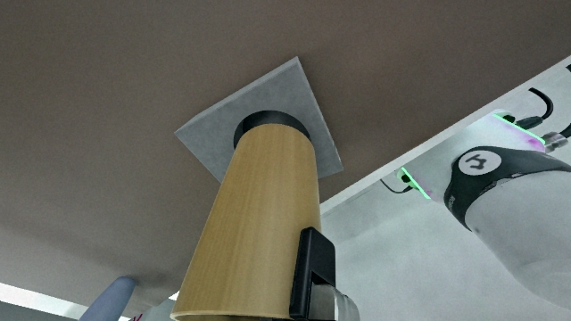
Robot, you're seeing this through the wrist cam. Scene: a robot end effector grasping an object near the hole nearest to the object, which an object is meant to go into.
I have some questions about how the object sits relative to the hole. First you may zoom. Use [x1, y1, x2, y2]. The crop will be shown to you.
[160, 11, 470, 321]
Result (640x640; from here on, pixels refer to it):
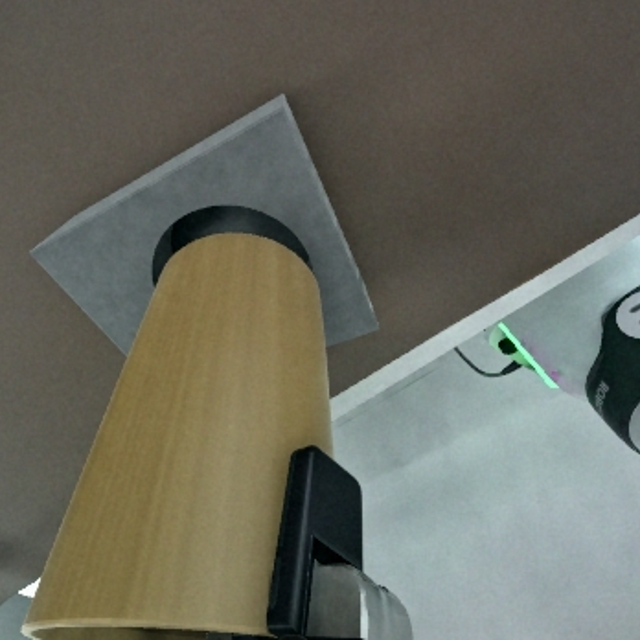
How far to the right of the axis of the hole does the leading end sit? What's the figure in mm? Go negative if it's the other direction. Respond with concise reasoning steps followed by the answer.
Leading end at (239, 299), hole at (231, 284)
Gap along the axis ≈ 6.6 mm
Pushed straight in, it lands at (240, 292)
Its miss has a component of 10.1 px to the right
Scale that way ≈ 1.93 px/mm
Offset = 10.1 / 1.93 = 5.2 mm
Answer: +5.2
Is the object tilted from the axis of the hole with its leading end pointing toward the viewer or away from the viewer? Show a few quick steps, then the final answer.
If it were straight, the object would be seen about 34° from end-on
It's seen about 42° from end-on
Its rear end leans 42 - 34 = 8° away from the viewer, so its leading end points toward the viewer
Answer: toward
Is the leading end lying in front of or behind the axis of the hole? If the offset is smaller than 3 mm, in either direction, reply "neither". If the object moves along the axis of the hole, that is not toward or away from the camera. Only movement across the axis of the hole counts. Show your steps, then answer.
Leading end at (239, 299), hole at (231, 284)
Gap along the axis ≈ 6.6 mm
Pushed straight in, it lands at (240, 292)
Its miss has a component of 6.3 px away from the viewer
Scale that way ≈ 1.63 px/mm
Offset = 6.3 / 1.63 = 3.9 mm
Answer: behind
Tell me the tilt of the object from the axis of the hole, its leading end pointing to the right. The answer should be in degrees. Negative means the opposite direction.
-2
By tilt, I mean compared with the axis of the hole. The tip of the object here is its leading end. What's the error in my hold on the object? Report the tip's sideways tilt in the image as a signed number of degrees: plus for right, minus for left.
-2°
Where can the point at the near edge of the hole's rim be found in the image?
(246, 207)
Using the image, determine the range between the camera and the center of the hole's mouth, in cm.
19.3 cm
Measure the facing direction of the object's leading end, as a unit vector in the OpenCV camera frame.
[0.05, -0.68, 0.73]
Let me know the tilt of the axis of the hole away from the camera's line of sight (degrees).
32
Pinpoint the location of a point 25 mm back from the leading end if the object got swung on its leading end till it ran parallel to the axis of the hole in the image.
(233, 330)
